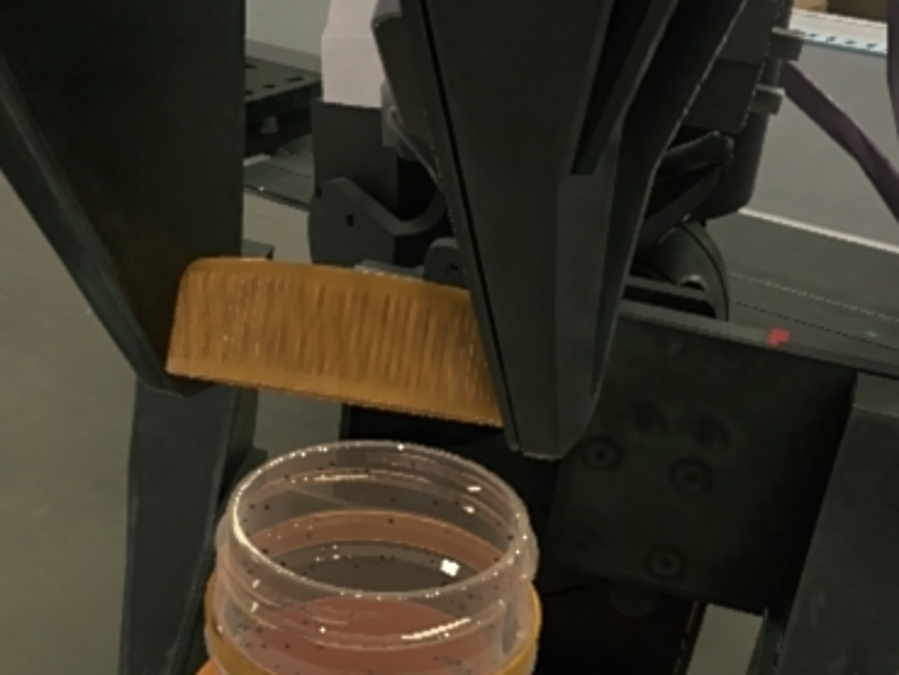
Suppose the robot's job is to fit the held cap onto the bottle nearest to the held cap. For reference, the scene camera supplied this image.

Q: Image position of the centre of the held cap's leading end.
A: (350, 400)
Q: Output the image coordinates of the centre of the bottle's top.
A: (378, 512)
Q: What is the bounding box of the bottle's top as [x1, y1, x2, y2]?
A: [226, 440, 527, 599]
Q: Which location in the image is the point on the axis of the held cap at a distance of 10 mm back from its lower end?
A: (365, 309)
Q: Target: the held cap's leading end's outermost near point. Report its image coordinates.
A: (359, 398)
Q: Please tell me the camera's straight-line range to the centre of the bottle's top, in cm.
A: 15.3 cm
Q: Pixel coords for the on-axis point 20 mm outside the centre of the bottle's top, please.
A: (388, 351)
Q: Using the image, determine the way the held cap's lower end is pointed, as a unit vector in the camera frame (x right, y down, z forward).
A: [-0.15, 0.99, 0.07]
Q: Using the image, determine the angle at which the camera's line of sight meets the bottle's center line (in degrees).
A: 58.6
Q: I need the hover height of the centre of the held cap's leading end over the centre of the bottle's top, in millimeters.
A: 13.5
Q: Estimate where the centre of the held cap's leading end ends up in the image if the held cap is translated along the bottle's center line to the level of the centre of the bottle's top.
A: (345, 506)
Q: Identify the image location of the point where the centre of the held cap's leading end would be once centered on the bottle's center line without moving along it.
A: (384, 406)
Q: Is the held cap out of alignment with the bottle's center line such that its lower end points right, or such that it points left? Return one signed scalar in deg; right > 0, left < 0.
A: -5.9
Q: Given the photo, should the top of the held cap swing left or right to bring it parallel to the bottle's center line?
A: Left
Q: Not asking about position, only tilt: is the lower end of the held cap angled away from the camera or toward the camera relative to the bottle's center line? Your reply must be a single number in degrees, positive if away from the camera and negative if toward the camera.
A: -27.7
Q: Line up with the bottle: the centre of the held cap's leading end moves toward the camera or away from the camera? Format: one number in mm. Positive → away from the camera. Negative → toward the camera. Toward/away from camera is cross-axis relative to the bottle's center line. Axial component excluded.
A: -0.9
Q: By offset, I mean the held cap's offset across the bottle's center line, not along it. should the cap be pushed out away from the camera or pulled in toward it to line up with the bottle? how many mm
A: pulled in toward the camera, 0.9 mm
